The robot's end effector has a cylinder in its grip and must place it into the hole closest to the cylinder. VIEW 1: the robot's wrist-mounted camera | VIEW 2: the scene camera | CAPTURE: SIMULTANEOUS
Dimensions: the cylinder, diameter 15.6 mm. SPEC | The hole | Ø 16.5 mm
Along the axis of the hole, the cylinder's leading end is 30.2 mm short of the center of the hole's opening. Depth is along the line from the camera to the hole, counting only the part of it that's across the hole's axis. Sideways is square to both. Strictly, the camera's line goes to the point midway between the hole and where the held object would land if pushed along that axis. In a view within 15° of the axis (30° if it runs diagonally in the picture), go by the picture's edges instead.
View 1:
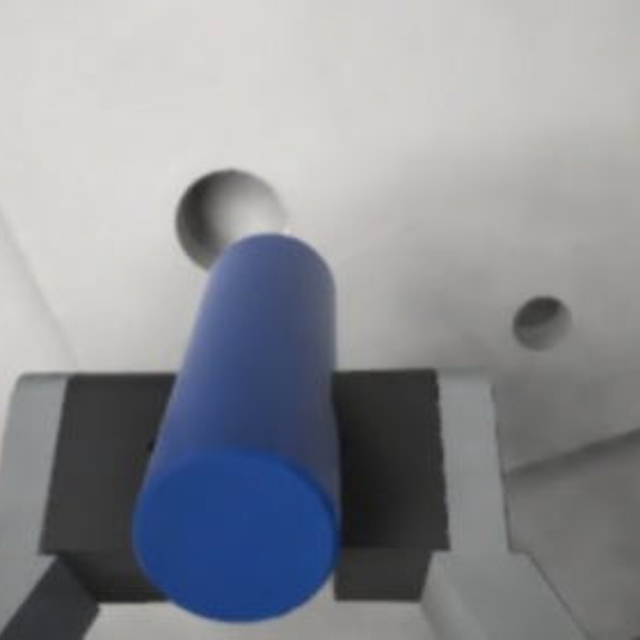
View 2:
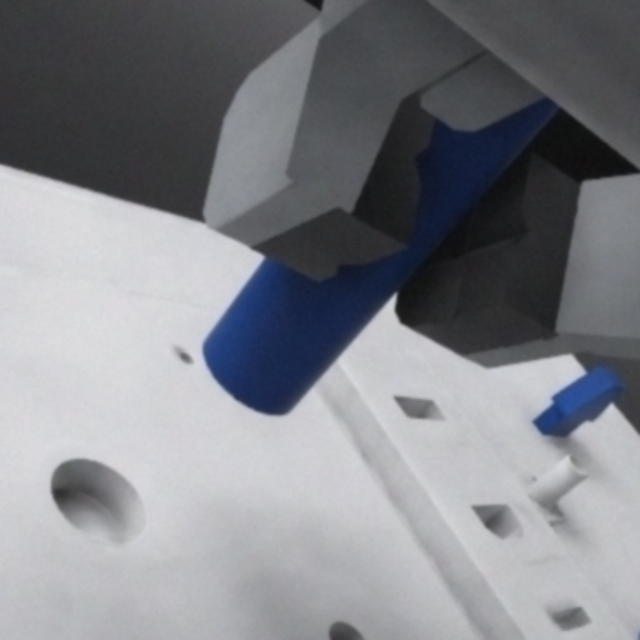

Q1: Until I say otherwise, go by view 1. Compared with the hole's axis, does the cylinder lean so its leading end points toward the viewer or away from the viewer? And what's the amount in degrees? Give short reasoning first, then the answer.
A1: If it were straight, the cylinder would be seen about 22° from end-on
It's seen about 22° from end-on
Its tail end leans 22 - 22 = 0°
=> 0°

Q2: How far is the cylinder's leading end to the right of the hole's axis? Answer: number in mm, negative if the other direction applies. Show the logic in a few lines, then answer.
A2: Leading end at (271, 293), hole at (231, 224)
Gap along the axis ≈ 30.2 mm
Pushed straight in, it lands at (281, 217)
Its miss has a component of 47.0 px to the right
Scale that way ≈ 6.75 px/mm
Offset = 47.0 / 6.75 = 7.0 mm
=> 7.0

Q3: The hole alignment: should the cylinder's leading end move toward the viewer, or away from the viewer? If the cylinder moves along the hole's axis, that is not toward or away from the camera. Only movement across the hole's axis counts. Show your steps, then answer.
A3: View 1: leading end at (271, 293), hole at (231, 224)
View 2: leading end at (247, 376), hole at (101, 500)
Let g be the gap along the axis, d the offset away from view 1's camera, and s the offset to the right in view 1
s ≈ 7.0 mm
In view 1 it looks 6.7 mm out along the axis: 0.32 g + 0.94 d - 0.07 s = 6.7
In view 2 it looks 26.1 mm out along the axis: 0.76 g - 0.62 d + 0.19 s = 26.1
Solving: g = 30.4 mm, d = -2.7 mm
=> Away
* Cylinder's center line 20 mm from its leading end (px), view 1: (260, 367)
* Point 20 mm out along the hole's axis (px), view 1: (218, 272)
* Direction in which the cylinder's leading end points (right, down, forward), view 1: [0.03, -0.31, 0.95]
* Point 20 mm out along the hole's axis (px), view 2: (166, 413)
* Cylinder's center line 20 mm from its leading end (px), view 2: (338, 264)
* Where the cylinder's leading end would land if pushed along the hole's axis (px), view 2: (141, 507)

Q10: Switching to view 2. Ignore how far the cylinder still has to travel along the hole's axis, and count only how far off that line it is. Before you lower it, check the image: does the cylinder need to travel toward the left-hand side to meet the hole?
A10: Yes
